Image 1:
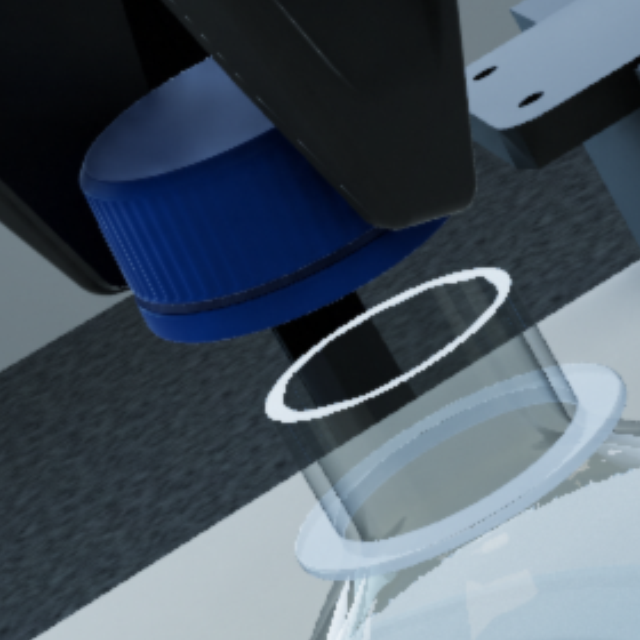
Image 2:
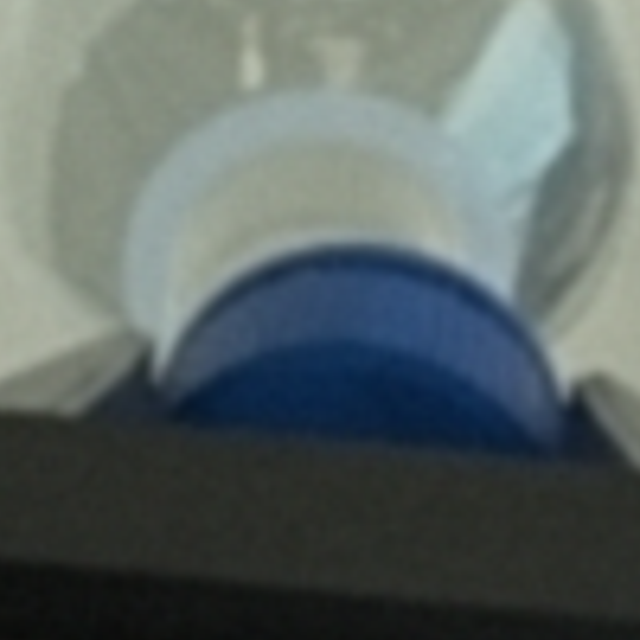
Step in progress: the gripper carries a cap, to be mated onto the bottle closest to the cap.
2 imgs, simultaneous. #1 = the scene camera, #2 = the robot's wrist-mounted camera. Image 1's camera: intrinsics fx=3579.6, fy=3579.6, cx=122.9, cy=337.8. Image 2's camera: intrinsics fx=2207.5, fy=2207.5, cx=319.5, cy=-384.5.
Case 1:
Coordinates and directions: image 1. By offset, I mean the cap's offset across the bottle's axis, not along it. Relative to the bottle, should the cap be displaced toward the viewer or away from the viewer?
Toward the viewer
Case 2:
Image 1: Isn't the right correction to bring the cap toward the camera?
Yes
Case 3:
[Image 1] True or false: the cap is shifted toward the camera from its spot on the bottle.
False
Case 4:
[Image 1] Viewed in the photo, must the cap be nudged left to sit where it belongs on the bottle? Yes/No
No
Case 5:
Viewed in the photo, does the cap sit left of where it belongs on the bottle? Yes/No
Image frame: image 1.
Yes
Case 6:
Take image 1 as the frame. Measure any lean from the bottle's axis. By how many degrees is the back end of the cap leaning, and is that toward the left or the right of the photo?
3°, toward the right.
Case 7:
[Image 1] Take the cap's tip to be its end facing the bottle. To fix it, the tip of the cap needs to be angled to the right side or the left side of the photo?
It needs to be angled to the right side.
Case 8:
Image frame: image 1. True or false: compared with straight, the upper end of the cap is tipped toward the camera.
True
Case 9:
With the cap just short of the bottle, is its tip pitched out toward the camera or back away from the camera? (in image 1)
Back away from the camera
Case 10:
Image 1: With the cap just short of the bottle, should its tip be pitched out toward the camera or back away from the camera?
Out toward the camera
